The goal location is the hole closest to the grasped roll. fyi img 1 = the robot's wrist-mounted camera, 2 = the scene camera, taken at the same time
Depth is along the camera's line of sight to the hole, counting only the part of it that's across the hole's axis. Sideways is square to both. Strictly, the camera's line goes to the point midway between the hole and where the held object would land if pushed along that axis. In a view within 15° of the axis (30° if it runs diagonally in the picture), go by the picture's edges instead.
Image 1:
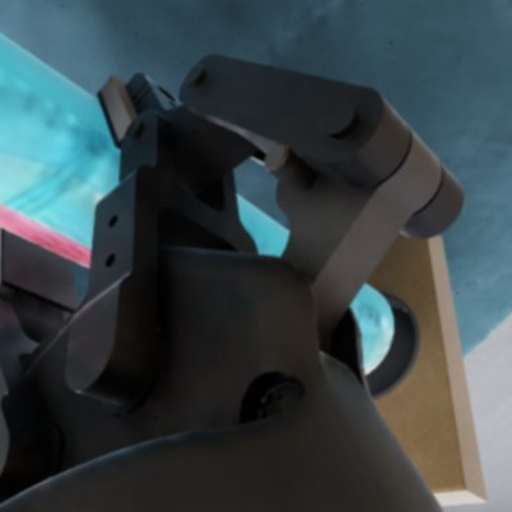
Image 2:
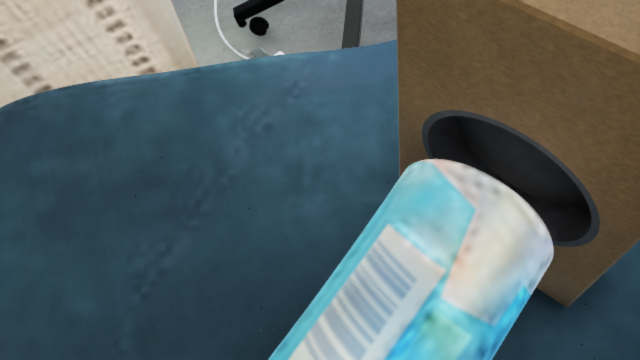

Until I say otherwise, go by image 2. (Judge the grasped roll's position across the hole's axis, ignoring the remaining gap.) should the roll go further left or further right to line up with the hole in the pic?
further right

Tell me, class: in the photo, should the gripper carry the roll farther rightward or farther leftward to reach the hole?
It should carry it farther rightward.

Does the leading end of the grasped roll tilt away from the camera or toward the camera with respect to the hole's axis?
Away

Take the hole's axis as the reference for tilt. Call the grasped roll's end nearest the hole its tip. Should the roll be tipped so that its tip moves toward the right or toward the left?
Its tip should move toward the right.

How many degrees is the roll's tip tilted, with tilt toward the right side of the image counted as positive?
-3°

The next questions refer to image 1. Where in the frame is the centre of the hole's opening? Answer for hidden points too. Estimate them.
[361, 344]

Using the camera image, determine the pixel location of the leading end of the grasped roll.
[350, 334]

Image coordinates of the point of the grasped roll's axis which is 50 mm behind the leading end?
[279, 294]

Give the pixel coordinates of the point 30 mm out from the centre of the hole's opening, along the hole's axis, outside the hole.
[327, 318]

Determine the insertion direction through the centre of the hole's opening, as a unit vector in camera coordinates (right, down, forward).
[0.60, 0.49, 0.63]

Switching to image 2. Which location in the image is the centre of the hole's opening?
[502, 181]

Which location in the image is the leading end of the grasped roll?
[477, 210]

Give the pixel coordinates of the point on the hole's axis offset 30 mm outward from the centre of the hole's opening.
[442, 260]

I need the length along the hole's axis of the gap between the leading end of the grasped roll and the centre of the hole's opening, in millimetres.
11.9 mm

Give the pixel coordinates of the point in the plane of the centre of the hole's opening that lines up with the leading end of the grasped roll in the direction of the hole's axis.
[500, 180]

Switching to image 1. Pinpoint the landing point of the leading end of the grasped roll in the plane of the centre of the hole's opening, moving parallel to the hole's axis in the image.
[363, 344]
